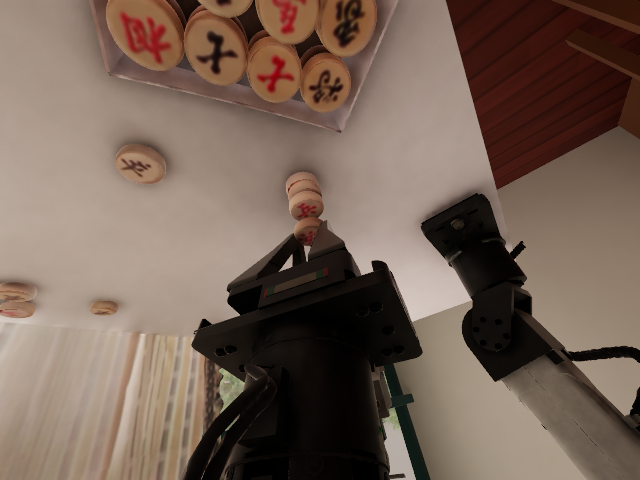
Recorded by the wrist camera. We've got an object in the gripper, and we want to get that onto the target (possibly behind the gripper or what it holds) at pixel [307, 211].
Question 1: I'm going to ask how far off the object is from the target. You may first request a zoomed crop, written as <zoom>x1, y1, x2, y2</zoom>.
<zoom>260, 160, 360, 260</zoom>
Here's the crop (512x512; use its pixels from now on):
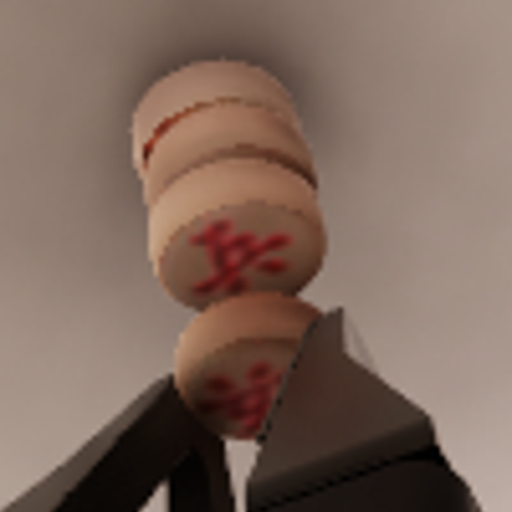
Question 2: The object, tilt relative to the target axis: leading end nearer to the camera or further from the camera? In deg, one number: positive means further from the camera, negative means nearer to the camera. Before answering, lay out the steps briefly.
If it were straight, the object would be seen about 52° from end-on
It's seen about 48° from end-on
Its back end leans 52 - 48 = 4° nearer to the camera, so its leading end points further from the camera
Answer: 4
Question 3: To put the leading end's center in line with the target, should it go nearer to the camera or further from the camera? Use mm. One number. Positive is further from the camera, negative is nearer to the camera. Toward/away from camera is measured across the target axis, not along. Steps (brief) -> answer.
Leading end at (257, 346), target at (243, 264)
Gap along the axis ≈ 2.3 mm
Pushed straight on, it lands at (255, 334)
Its miss has a component of 70.8 px further from the camera
Scale that way ≈ 4.14 px/mm
Offset = 70.8 / 4.14 = 17.1 mm
Answer: -17.1
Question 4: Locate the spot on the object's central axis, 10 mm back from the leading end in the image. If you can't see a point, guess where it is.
(263, 393)
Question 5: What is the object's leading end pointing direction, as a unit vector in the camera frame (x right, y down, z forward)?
[-0.12, -0.77, 0.63]
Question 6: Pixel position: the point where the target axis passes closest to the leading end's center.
(245, 276)
